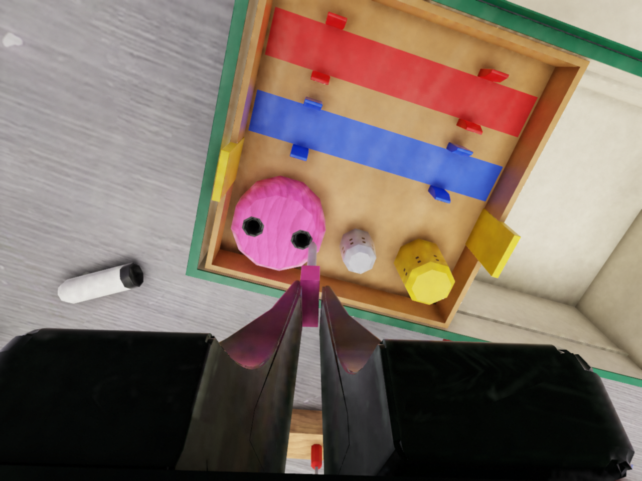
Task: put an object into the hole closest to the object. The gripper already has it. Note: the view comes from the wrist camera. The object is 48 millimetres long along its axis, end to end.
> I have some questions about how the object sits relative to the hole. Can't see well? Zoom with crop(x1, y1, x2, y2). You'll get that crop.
crop(270, 210, 370, 310)
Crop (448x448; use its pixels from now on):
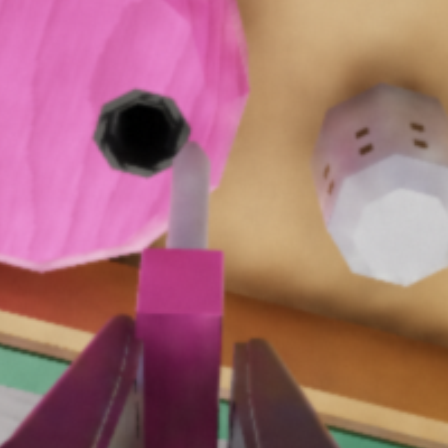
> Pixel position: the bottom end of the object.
[192, 146]
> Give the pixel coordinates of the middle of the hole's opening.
[142, 133]
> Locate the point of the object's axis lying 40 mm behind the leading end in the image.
[180, 366]
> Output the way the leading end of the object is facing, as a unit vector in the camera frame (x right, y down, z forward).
[0.01, -0.47, 0.88]
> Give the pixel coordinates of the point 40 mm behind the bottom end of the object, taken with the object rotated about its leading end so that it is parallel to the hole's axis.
[188, 341]
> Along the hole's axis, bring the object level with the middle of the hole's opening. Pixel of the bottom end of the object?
[192, 139]
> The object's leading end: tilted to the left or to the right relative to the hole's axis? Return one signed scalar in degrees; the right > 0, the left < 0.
1
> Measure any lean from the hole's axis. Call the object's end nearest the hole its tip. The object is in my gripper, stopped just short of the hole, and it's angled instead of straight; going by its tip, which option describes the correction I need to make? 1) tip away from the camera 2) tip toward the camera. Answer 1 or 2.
1
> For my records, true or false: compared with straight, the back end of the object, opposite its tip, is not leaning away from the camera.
False
